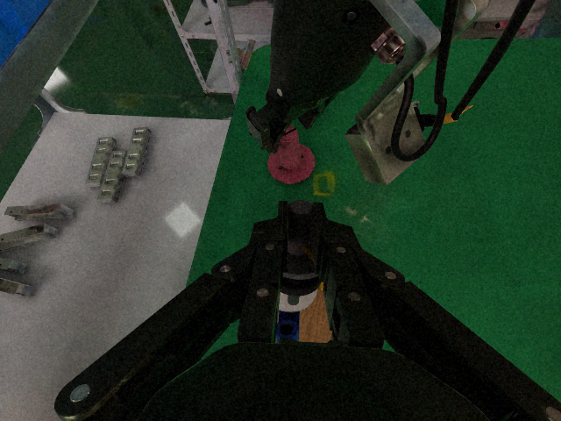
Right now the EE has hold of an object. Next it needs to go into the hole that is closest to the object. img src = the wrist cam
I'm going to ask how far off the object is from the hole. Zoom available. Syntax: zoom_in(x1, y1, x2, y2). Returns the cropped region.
zoom_in(250, 250, 350, 350)
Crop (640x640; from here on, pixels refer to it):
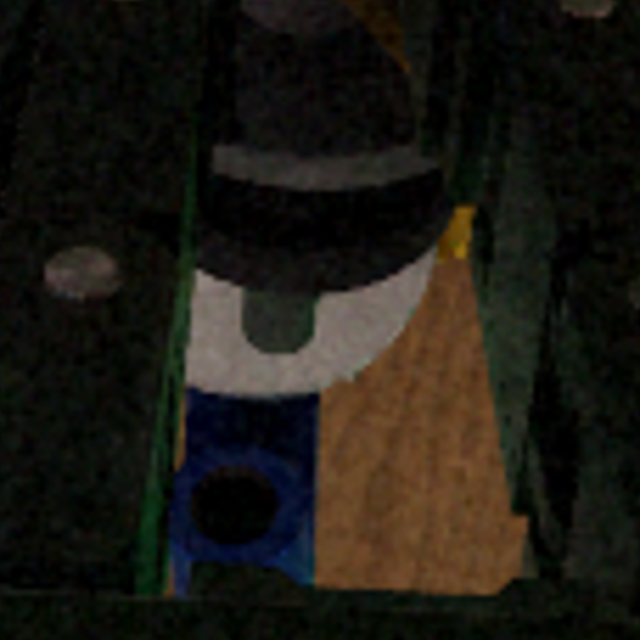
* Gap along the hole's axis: 33.1 mm
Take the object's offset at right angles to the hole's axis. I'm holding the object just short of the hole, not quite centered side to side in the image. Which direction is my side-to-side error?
Rightward.
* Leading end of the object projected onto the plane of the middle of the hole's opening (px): (288, 497)
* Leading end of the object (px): (277, 330)
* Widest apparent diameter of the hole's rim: 73 px
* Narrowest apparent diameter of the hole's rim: 68 px
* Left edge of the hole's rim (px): (197, 507)
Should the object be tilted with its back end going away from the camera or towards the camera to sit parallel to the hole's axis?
Towards
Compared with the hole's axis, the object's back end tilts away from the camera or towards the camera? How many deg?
4° away
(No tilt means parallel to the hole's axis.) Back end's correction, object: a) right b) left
b
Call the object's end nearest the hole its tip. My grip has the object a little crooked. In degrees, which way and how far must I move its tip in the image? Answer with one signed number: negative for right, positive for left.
-6°
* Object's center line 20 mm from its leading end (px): (288, 201)
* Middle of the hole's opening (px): (234, 504)
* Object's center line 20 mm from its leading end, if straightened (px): (269, 211)
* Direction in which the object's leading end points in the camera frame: [-0.03, 0.83, 0.55]
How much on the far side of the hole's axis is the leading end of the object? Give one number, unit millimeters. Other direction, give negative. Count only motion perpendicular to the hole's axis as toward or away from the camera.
0.3
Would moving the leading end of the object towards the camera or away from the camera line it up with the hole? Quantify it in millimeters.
0.3 mm towards
